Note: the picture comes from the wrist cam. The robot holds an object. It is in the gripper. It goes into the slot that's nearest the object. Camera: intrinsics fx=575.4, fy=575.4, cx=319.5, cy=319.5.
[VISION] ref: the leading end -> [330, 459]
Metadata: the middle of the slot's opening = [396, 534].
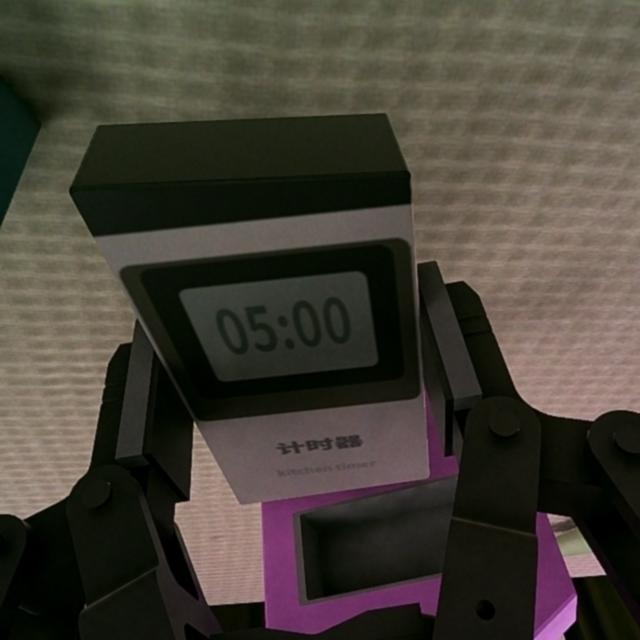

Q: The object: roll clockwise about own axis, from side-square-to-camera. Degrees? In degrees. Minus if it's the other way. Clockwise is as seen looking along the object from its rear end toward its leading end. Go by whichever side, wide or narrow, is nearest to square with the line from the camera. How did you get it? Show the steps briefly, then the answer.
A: Across its leading end, its midline runs from [240, 472] to [421, 446]
Square to the camera, that would run from [240, 479] to [419, 439]
So it's rolled about 5° clockwise
Answer: 5

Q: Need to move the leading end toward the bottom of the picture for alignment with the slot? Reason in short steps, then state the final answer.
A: Leading end at [330, 459], slot at [396, 534]
Gap along the axis ≈ 19.0 mm
Pushed straight in, it lands at [348, 484]
Its miss has a component of 55.7 px toward the top of the picture
Scale that way ≈ 3.22 px/mm
Offset = 55.7 / 3.22 = 17.3 mm
Answer: Yes

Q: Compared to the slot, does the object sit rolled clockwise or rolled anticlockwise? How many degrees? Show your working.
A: Across its leading end, its midline runs from [240, 472] to [421, 446]
Matched to the slot, that would run from [240, 472] to [421, 446]
So it's rolled about 0°
Answer: 0°

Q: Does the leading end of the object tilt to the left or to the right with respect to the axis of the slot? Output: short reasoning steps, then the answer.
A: Leading end at [330, 459]
50 mm back along its center line: [306, 344]
If it were straight, that would be at [265, 367]
The difference has a component of 38.6 px to the right
At about 4.12 px/mm, that's 38.6 / 4.12 = 9.4 mm
Its rear end leans asin(9.4 / 50) = 11° that way, so its leading end points to the left
Answer: Left

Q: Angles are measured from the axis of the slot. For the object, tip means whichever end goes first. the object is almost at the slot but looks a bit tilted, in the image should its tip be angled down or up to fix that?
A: its tip should be angled up.

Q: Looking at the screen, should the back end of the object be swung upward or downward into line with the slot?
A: downward

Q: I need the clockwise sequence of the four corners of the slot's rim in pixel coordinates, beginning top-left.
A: [299, 514], [482, 471], [510, 558], [306, 601]

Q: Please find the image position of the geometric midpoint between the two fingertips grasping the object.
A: [293, 323]

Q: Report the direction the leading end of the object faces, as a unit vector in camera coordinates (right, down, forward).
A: [0.13, 0.70, 0.70]

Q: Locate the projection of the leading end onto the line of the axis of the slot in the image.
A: [381, 511]
